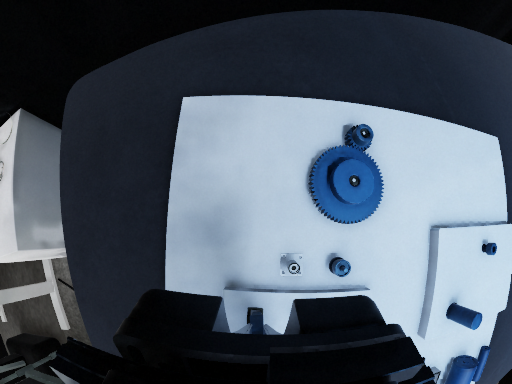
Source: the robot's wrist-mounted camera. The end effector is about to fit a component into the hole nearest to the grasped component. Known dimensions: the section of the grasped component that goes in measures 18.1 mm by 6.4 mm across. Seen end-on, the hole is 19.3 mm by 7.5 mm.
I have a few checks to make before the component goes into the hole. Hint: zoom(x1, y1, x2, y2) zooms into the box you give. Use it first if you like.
zoom(210, 280, 310, 380)
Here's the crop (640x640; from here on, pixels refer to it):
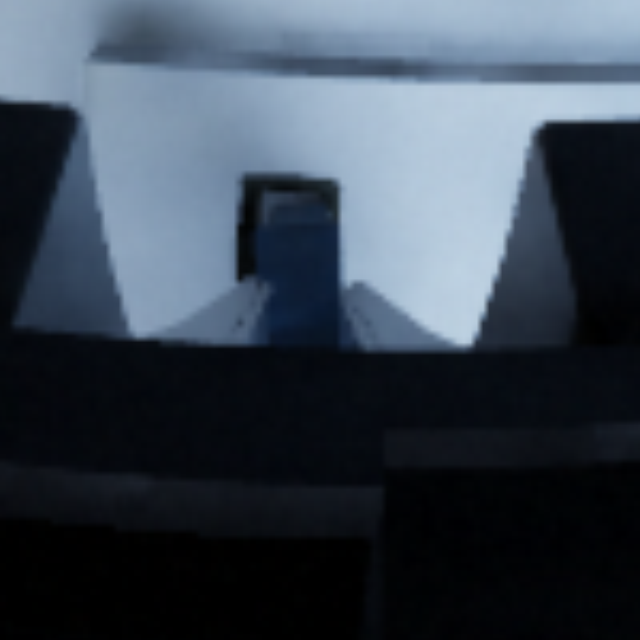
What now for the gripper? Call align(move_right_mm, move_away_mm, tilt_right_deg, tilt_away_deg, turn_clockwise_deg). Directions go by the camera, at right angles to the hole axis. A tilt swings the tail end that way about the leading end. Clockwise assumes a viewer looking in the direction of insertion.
align(-2.4, -0.1, -1, 0, 7)
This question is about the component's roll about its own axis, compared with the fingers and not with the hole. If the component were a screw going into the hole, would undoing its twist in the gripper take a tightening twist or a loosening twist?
It would take a tightening twist of 6 degrees.
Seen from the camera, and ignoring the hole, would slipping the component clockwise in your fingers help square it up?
Yes
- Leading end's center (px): x=305, y=269
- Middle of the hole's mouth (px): x=286, y=264
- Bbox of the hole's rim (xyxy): [251, 189, 322, 335]
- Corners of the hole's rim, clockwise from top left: x=258, y=189, x=322, y=193, x=313, y=335, x=251, y=331
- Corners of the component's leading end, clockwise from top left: x=272, y=203, x=327, y=200, x=338, y=333, x=284, y=336
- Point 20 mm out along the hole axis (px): x=278, y=336
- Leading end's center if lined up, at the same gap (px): x=285, y=267
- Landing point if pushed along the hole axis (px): x=306, y=266
